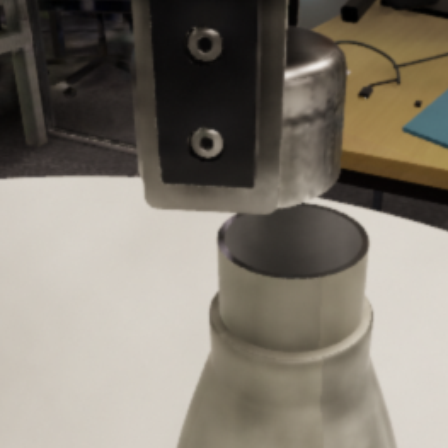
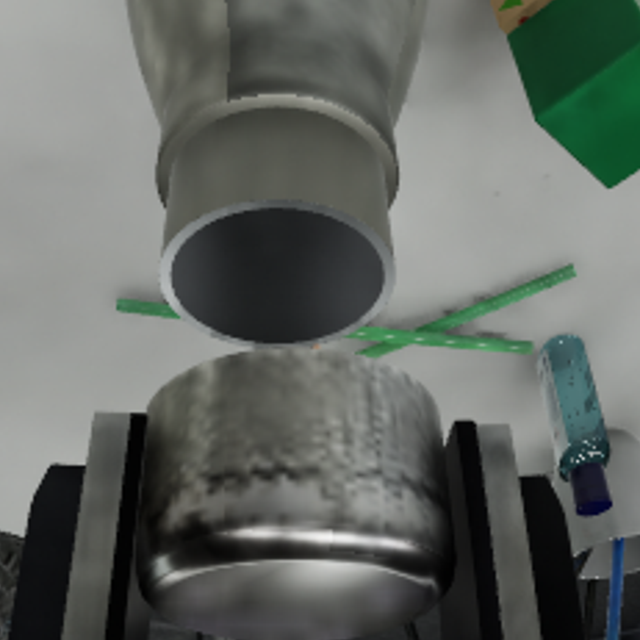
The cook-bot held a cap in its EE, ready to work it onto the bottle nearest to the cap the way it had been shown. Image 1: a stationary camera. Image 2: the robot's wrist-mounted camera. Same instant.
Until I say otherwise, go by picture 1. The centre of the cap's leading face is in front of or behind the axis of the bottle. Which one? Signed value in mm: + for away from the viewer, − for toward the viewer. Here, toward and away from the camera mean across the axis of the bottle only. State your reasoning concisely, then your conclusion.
Picture 1: leading end at [240, 171], bottle at [293, 236]
Picture 2: leading end at [292, 422], bottle at [277, 282]
Let g be the gap along the axis, d the offset away from picture 1's camera, and s the offset to the right in picture 1
s ≈ -10.9 mm
In picture 1 it looks 12.5 mm out along the axis: 0.86 g + 0.5 d + 0.02 s = 12.5
In picture 2 it looks 1.9 mm across the axis (right is positive): -1.0 d - 0.06 s = 1.9
Solving: g = 15.5 mm, d = -1.2 mm
Final answer: -1.2
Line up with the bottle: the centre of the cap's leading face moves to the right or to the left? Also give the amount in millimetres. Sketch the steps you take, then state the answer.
Leading end at [240, 171], bottle at [293, 236]
Gap along the axis ≈ 15.5 mm
Pushed straight on, it lands at [241, 239]
Its miss has a component of 51.9 px to the left
Scale that way ≈ 4.77 px/mm
Offset = 51.9 / 4.77 = 10.9 mm
Final answer: Right, 10.9 mm
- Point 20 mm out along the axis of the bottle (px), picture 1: [296, 148]
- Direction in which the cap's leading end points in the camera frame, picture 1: [-0.04, 0.89, 0.45]
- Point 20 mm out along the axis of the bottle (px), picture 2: [277, 409]
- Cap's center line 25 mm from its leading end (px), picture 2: [293, 597]
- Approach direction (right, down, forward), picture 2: [0.00, -0.68, 0.73]
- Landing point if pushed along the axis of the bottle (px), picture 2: [290, 329]
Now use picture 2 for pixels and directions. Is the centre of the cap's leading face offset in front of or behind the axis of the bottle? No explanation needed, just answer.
Behind
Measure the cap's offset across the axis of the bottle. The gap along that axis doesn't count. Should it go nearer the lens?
Yes
